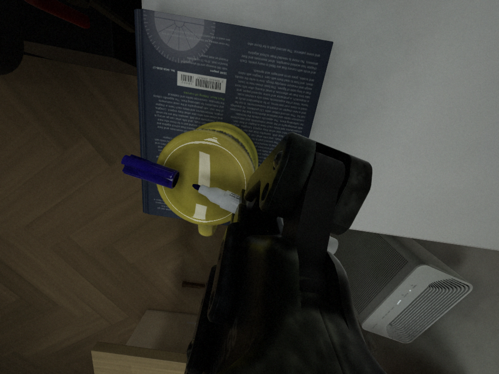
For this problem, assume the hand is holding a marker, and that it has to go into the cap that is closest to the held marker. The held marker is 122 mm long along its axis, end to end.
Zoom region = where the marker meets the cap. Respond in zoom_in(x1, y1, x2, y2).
zoom_in(140, 120, 240, 220)
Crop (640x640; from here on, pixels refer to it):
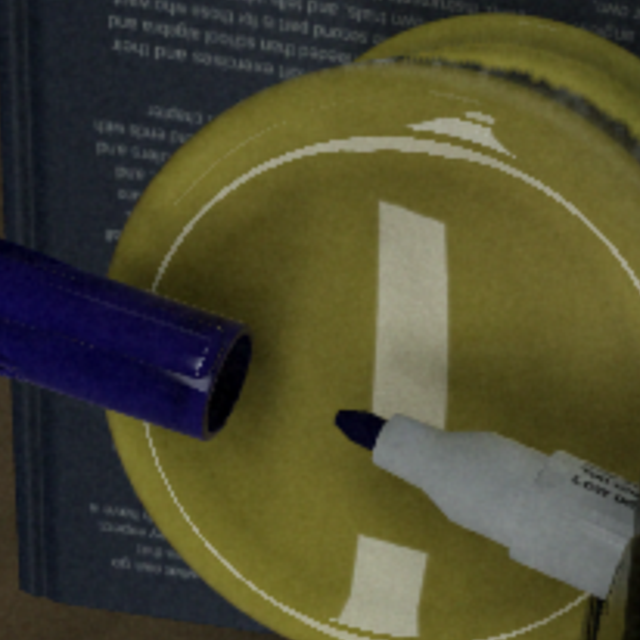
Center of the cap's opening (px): (229, 383)
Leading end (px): (334, 415)
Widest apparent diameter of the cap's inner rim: 105 px
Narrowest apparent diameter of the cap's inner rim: 26 px
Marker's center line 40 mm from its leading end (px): (618, 540)
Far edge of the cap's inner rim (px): (241, 387)
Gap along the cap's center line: 1.32 cm
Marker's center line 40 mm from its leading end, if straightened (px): (629, 513)
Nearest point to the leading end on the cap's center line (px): (331, 417)
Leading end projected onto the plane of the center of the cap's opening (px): (233, 381)

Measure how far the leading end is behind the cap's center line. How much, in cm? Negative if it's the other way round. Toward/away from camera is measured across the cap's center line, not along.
0.16

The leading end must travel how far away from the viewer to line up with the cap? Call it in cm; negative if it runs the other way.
-0.16

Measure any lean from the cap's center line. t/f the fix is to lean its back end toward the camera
false

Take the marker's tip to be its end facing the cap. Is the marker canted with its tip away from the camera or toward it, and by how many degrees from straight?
Tip away from the camera, 11°

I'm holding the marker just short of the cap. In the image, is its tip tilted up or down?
Up

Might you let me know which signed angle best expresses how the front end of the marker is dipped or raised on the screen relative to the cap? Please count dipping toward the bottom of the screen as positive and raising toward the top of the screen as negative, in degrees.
-5°
